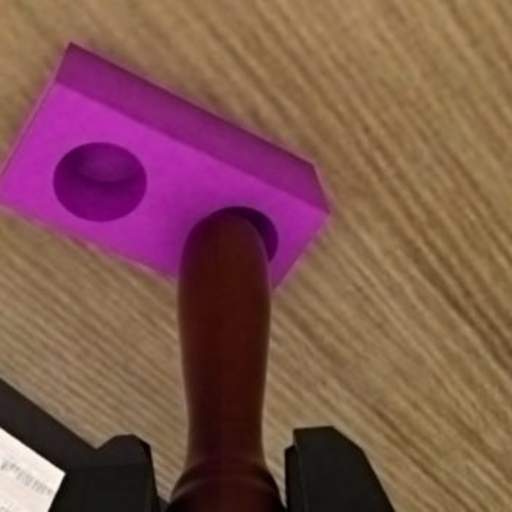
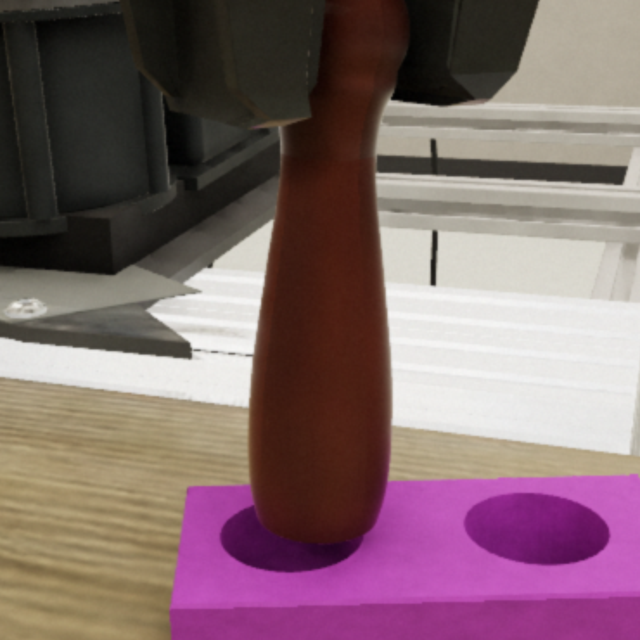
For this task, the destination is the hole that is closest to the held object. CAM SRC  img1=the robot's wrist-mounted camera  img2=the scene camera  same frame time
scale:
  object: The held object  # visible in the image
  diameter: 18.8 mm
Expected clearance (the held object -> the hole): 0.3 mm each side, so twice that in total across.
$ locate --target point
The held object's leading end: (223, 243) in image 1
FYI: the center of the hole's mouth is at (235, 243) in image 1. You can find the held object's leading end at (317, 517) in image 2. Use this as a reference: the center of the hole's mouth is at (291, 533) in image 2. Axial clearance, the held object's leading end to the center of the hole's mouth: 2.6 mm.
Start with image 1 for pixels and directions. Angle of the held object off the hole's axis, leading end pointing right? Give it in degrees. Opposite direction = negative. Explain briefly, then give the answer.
Leading end at (223, 243)
50 mm back along its center line: (224, 453)
If it were straight, that would be at (242, 449)
The difference has a component of 18.3 px left
At about 6.66 px/mm, that's 18.3 / 6.66 = 2.7 mm
Its tail end leans asin(2.7 / 50) = 3° that way, so its leading end points right
Answer: 3
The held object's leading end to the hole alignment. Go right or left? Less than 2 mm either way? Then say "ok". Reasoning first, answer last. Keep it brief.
Leading end at (223, 243), hole at (235, 243)
Gap along the axis ≈ 2.6 mm
Pushed straight in, it lands at (222, 236)
Its miss has a component of 11.6 px left
Scale that way ≈ 4.5 px/mm
Offset = 11.6 / 4.5 = 2.6 mm
Answer: right
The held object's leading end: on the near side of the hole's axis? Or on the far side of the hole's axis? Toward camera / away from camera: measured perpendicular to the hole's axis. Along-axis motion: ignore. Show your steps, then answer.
Image 1: leading end at (223, 243), hole at (235, 243)
Image 2: leading end at (317, 517), hole at (291, 533)
Let g be the gap along the axis, d the offset away from image 1's camera, and s the offset to the right in image 1
s ≈ -2.6 mm
In image 1 it looks -0.3 mm out along the axis: 0.6 g + 0.8 d + 0.01 s = -0.3
In image 2 it looks 2.1 mm out along the axis: 0.86 g + 0.4 d - 0.3 s = 2.1
Solving: g = 2.6 mm, d = -2.3 mm
Answer: near side
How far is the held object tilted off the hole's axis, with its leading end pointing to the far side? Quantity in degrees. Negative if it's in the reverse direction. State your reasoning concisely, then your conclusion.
If it were straight, the held object would be seen about 37° from end-on
It's seen about 37° from end-on
Its tail end leans 37 - 37 = 0°
Answer: 0
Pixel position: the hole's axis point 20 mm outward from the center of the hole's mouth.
(242, 306)
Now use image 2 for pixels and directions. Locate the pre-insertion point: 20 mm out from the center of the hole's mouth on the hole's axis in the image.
(288, 397)
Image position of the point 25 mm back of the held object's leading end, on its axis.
(322, 340)
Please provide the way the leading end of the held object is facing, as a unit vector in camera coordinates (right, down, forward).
[-0.02, 0.95, 0.30]
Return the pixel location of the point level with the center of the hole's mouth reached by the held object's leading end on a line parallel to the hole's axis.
(317, 534)
